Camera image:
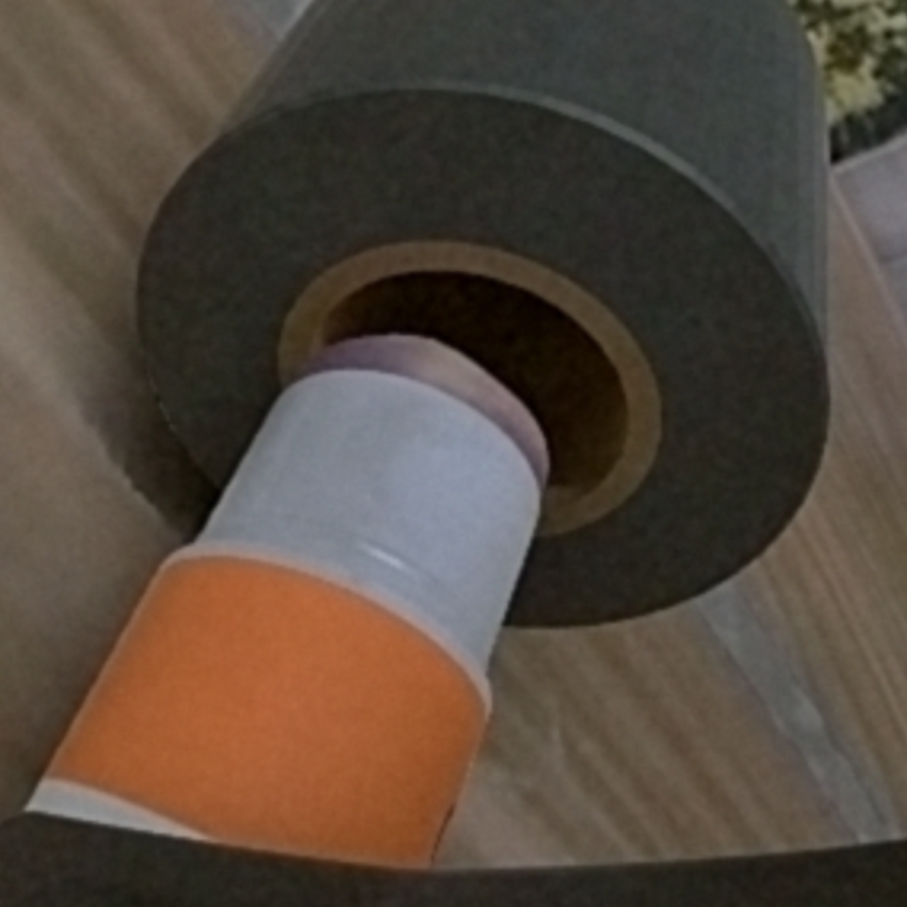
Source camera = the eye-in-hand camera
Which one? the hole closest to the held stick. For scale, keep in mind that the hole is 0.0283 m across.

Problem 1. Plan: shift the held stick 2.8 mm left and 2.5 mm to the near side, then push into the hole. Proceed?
Not yet. That move goes the wrong way. Swing the held stick's tail end 3° right and 7° to the near side, pivoting on its leading end. Shift the held stick 2.8 mm right and 2.5 mm to the near side. Then slide it straight in.
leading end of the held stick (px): [424, 420]
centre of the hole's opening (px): [464, 404]
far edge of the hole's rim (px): [426, 505]
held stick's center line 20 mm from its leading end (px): [340, 607]
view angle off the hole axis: 44°
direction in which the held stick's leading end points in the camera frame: [0.37, -0.70, 0.61]

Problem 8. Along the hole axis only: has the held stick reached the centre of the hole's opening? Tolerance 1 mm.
yes
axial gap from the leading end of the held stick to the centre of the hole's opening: 1.0 mm
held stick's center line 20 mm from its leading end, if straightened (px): [357, 595]
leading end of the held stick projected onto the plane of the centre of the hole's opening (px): [427, 412]
